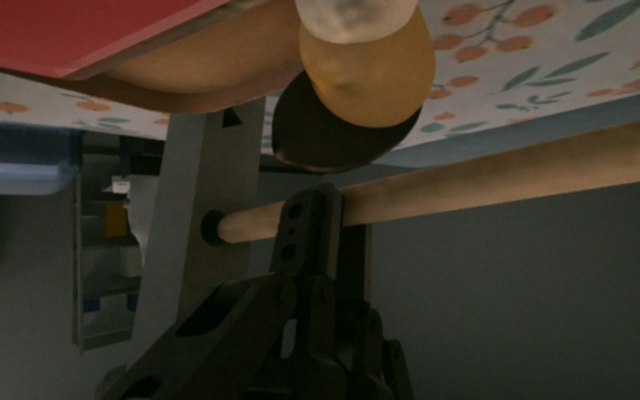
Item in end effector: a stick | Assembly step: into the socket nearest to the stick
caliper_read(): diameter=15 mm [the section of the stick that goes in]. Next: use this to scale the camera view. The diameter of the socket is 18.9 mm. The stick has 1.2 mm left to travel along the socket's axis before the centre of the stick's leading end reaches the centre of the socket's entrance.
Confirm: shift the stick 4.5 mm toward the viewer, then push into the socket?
No. Swing the stick's tail end 4.8° toward the bottom of the picture, pivoting on its leading end. Then make that move, and slide it straight in.
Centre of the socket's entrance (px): (216, 228)
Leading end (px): (225, 229)
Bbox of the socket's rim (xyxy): [200, 209, 230, 247]
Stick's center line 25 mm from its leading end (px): (259, 223)
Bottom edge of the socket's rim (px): (217, 247)
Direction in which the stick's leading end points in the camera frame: [-0.80, 0.18, 0.58]
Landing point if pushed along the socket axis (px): (223, 230)
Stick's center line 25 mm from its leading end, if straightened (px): (260, 227)
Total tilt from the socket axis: 4.9°
